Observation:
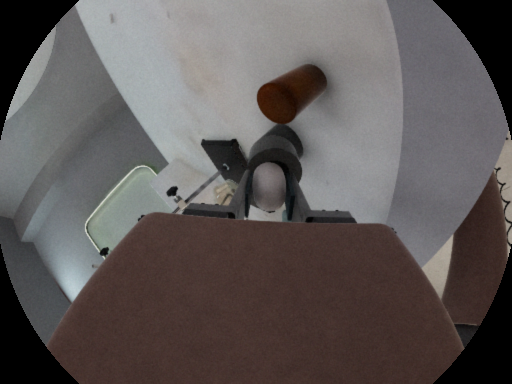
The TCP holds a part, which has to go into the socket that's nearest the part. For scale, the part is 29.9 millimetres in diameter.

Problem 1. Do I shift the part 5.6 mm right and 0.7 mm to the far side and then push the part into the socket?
Not yet. Tilt the part's rear end 8° to the far side, pivoting on its leading end. Then make that move, and guide it straight in.

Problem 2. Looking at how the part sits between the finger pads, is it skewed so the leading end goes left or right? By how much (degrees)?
1° left
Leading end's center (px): (268, 176)
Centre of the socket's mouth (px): (274, 174)
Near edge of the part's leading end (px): (267, 162)
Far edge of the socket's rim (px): (274, 187)
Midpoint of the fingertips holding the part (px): (269, 182)
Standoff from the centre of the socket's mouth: 4.3 mm
